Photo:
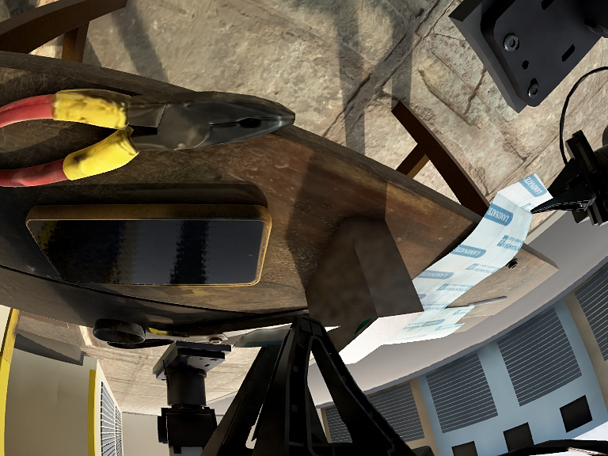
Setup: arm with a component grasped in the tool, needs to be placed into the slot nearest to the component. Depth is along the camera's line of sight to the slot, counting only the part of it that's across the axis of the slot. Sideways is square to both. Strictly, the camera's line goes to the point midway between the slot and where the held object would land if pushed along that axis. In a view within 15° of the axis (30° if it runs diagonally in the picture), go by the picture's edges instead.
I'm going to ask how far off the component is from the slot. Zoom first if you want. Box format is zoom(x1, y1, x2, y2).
zoom(190, 206, 440, 456)
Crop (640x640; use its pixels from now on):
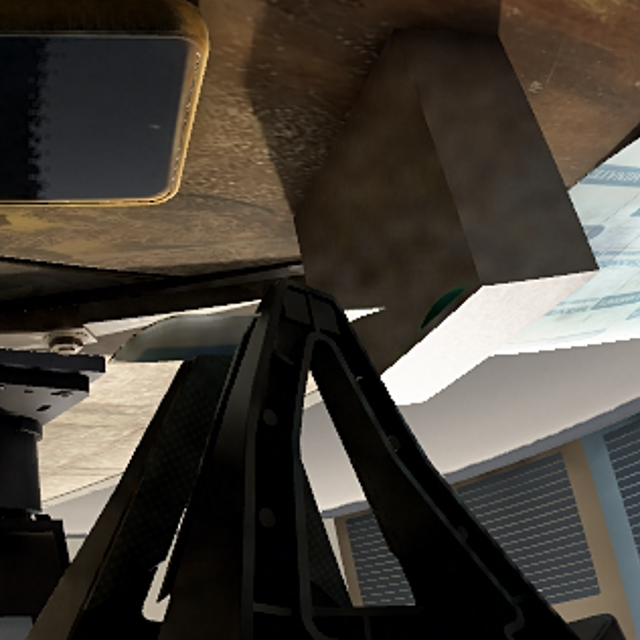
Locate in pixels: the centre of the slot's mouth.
[440, 305]
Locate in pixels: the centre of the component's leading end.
[345, 327]
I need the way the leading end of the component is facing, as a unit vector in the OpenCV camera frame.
[0.71, 0.21, 0.67]
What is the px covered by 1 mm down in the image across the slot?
4.2
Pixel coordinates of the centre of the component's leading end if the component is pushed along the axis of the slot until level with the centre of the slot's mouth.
[462, 313]
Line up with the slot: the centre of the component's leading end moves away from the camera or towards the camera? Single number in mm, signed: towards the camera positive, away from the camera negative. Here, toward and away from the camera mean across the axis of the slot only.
-10
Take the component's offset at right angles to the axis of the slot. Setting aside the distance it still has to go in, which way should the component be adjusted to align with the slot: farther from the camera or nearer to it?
Farther
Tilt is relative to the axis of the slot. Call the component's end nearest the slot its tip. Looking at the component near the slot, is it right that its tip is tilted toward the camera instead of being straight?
No
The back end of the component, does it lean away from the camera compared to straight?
No
